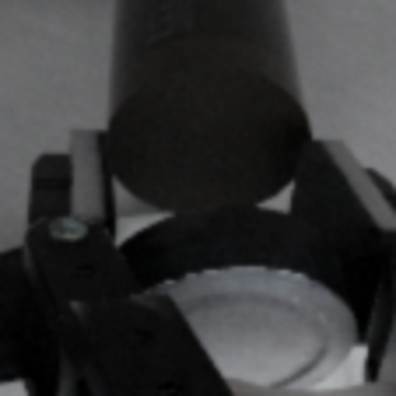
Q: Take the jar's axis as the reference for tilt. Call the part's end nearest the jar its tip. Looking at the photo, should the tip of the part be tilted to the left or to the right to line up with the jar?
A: To the right.
